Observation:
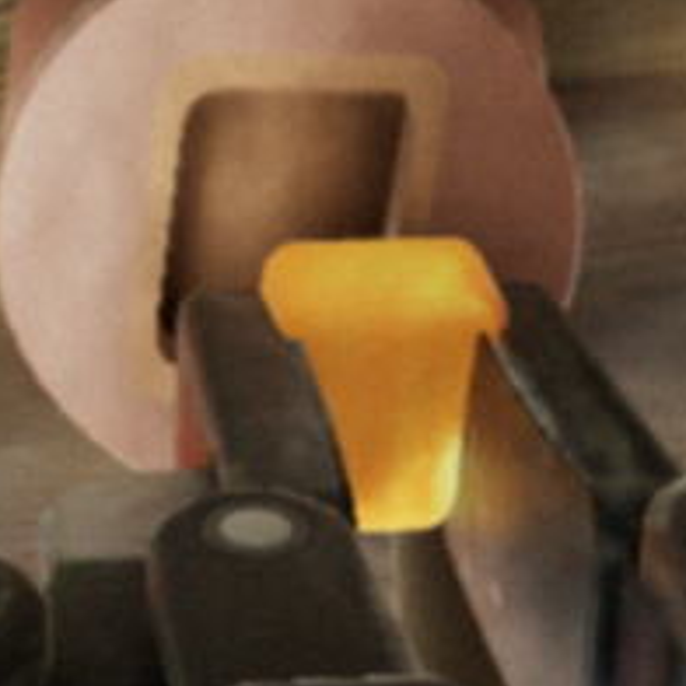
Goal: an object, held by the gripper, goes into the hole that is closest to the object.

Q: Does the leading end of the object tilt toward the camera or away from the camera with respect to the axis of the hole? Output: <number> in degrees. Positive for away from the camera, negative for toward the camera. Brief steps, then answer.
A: Leading end at (350, 339)
10 mm back along its center line: (372, 421)
If it were straight, that would be at (362, 383)
The difference has a component of 41.1 px away from the camera
At about 13.01 px/mm, that's 41.1 / 13.01 = 3.2 mm
Its tail end leans asin(3.2 / 10) = 19° that way, so its leading end points toward the camera
=> -19
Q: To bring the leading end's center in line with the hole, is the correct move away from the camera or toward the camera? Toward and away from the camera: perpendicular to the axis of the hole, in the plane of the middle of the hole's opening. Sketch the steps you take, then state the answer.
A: Leading end at (350, 339), hole at (284, 231)
Gap along the axis ≈ 8.0 mm
Pushed straight in, it lands at (341, 307)
Its miss has a component of 87.4 px away from the camera
Scale that way ≈ 11.91 px/mm
Offset = 87.4 / 11.91 = 7.3 mm
=> toward
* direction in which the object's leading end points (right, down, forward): [-0.04, -0.48, 0.88]
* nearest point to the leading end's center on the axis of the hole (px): (290, 259)
